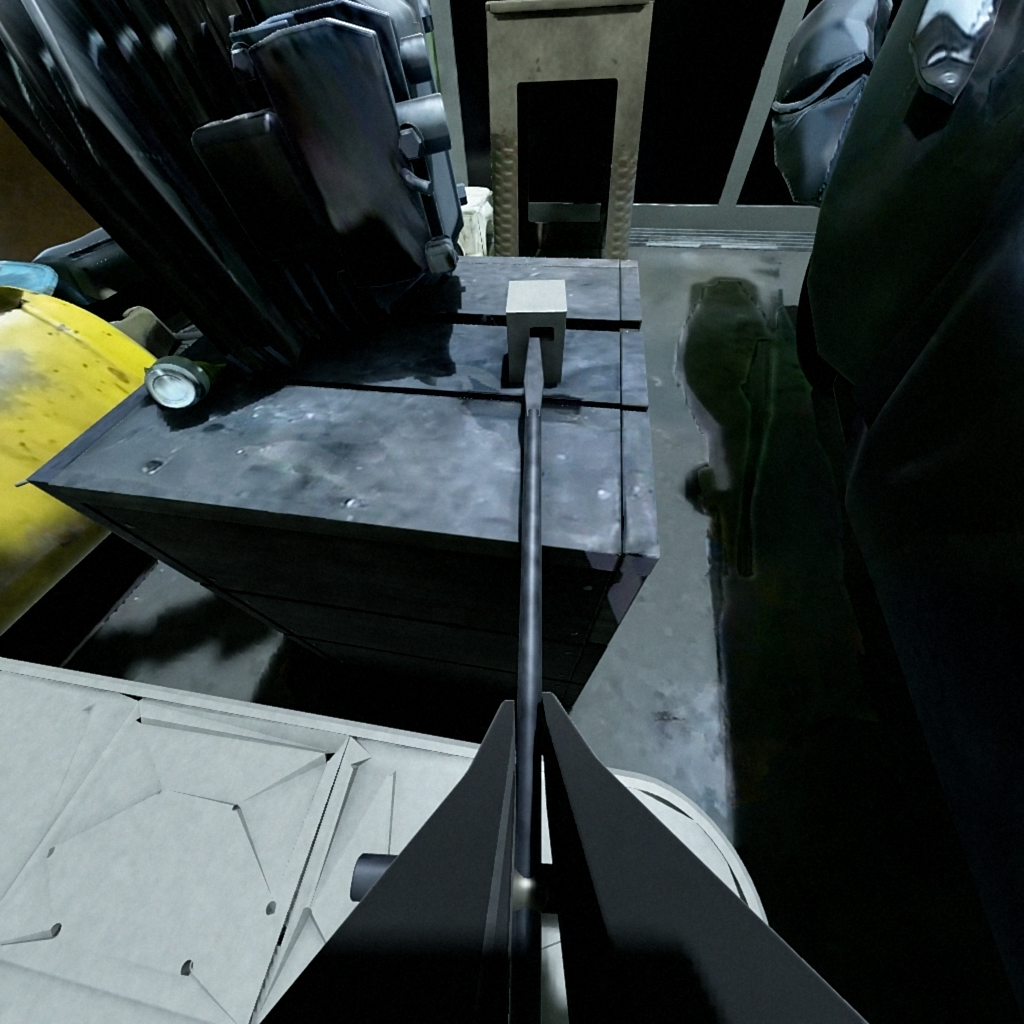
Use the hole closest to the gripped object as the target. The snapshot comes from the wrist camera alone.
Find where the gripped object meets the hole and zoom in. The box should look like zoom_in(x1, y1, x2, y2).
zoom_in(480, 300, 580, 400)
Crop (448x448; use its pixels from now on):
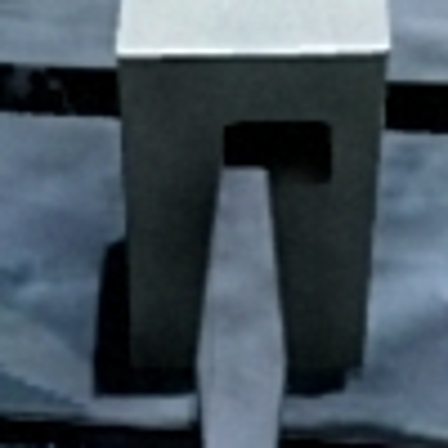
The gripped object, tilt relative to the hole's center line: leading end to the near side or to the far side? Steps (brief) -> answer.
If it were straight, the gripped object would be seen about 29° from end-on
It's seen about 37° from end-on
Its back end leans 37 - 29 = 8° to the far side, so its leading end points to the near side
Answer: Near side
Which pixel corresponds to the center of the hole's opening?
(277, 154)
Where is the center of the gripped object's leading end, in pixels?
(243, 170)
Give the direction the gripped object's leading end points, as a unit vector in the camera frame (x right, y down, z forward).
[0.04, -0.88, 0.46]
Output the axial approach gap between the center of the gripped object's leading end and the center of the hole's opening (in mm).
3.3
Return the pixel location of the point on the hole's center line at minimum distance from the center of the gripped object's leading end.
(277, 170)
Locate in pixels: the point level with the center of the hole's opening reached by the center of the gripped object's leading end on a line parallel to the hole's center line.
(243, 155)
